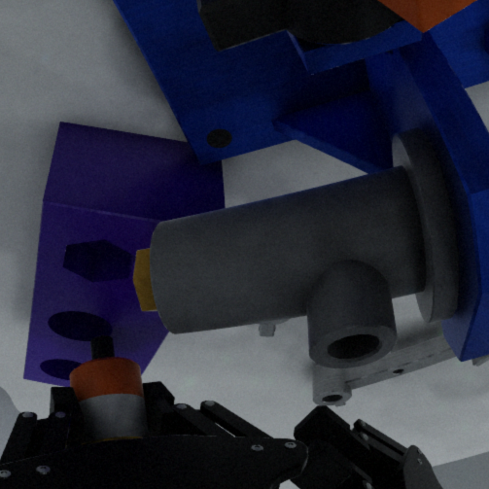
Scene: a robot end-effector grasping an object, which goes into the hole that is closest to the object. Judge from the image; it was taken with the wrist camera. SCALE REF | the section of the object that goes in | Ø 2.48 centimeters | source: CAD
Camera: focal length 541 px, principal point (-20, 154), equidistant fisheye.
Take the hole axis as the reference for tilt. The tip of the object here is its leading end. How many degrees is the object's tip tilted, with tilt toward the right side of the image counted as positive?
-13°
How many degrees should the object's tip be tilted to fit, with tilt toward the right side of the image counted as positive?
13°
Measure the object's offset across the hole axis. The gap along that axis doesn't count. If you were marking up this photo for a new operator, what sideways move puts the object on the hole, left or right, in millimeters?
Left, 9 mm
